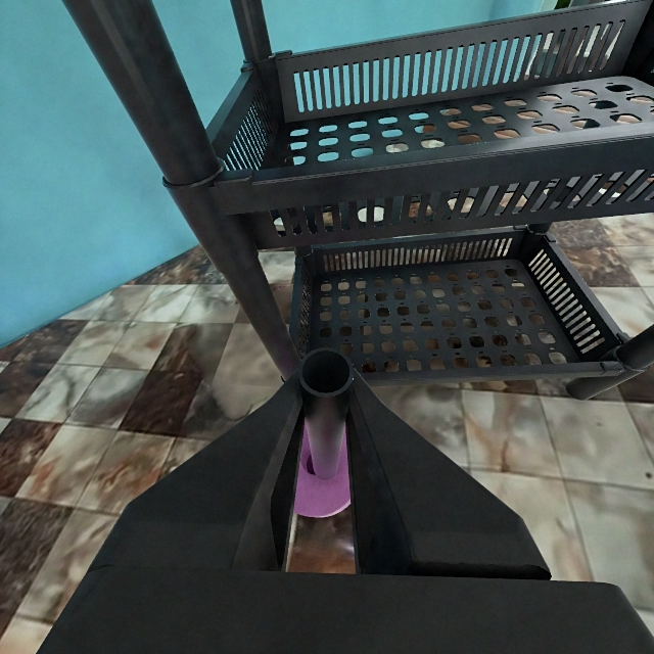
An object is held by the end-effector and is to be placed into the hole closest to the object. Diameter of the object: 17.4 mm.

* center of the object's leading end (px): [325, 466]
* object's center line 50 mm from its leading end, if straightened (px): [315, 452]
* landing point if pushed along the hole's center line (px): [326, 467]
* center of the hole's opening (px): [315, 458]
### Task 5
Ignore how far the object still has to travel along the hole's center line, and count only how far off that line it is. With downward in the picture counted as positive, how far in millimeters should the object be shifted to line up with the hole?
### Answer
-6.4 mm
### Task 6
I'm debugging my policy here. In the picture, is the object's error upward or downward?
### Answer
Downward
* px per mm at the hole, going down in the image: 1.5
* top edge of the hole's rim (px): [315, 442]
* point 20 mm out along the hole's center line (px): [310, 452]
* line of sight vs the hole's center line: 13°
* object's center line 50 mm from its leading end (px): [325, 448]
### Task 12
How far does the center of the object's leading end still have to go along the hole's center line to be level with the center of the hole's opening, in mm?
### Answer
Can't tell exactly from nearly end-on: probably 0 to 14 mm. A side view would settle it.
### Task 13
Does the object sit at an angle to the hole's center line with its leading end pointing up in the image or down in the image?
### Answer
down
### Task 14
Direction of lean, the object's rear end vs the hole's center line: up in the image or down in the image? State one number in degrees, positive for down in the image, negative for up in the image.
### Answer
-3
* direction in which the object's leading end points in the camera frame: [0.00, 0.61, 0.79]
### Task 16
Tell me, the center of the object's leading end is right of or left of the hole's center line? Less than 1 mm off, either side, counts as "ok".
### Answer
right
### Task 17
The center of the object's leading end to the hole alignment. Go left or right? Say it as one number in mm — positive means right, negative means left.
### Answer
-8.4
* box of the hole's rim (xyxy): [300, 442, 329, 474]
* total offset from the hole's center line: 10.6 mm
